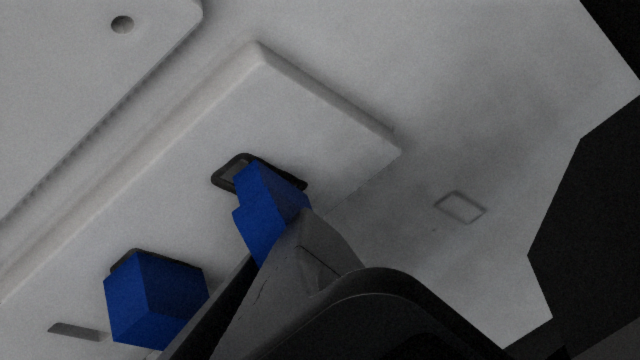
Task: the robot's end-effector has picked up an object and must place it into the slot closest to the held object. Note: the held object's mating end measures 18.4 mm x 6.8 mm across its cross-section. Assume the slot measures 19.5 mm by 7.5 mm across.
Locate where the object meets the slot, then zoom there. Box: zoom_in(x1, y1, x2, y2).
zoom_in(170, 140, 360, 330)
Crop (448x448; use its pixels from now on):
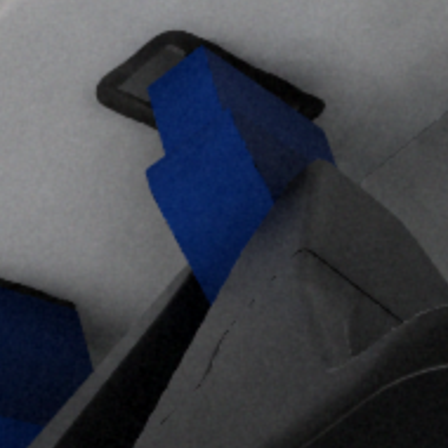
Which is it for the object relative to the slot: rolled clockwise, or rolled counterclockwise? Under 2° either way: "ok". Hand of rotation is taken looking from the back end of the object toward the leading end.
clockwise
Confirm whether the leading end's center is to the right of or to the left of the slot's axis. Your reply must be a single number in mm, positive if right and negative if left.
+1.9
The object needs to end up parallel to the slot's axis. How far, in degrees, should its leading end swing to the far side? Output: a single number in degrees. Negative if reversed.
-4
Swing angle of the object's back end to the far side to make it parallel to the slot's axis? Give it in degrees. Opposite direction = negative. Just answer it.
+4
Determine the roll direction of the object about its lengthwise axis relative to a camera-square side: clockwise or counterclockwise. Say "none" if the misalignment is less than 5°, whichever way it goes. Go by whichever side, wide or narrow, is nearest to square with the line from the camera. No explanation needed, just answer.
counterclockwise
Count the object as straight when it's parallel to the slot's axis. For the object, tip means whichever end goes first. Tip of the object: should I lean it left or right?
Left.
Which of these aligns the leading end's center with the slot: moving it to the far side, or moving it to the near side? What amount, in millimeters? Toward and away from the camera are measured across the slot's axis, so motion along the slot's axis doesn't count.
0.6 mm to the far side
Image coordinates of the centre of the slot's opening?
(213, 101)
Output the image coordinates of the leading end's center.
(238, 109)
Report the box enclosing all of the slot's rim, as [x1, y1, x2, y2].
[112, 42, 307, 154]
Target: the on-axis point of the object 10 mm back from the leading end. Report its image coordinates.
(263, 189)
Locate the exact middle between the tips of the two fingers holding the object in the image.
(293, 227)
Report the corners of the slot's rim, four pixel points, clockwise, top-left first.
(112, 91), (169, 42), (307, 110), (253, 154)
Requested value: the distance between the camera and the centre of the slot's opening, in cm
16.8 cm
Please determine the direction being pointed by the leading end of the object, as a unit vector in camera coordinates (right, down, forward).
[-0.27, -0.71, 0.66]
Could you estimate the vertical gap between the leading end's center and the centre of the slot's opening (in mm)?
2.4
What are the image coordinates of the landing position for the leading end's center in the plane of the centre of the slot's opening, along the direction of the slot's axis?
(231, 90)
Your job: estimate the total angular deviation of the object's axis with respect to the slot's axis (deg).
5
